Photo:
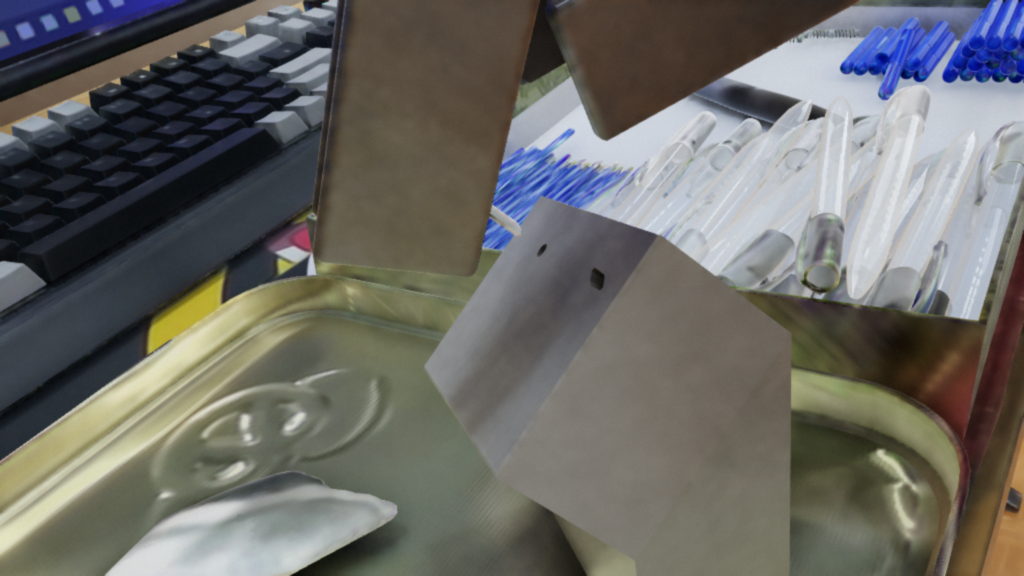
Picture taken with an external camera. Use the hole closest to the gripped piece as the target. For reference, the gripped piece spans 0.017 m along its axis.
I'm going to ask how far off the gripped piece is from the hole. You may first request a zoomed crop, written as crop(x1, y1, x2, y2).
crop(420, 150, 610, 340)
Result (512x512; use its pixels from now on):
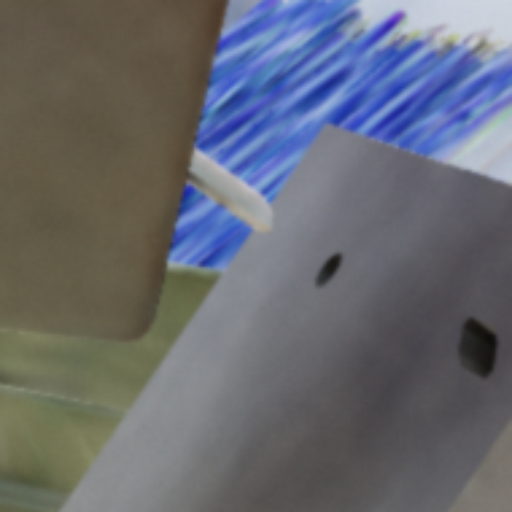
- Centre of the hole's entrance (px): [477, 347]
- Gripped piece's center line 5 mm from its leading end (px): [204, 174]
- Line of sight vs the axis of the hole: 67°
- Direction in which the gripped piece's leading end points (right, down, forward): [0.78, 0.53, 0.32]
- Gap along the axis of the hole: 16.3 mm
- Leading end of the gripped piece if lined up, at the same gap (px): [282, 208]
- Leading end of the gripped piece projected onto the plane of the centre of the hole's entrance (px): [461, 356]

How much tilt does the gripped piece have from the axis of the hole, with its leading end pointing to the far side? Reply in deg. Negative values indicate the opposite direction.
0

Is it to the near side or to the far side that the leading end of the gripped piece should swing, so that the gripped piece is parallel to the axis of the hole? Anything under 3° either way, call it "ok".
ok
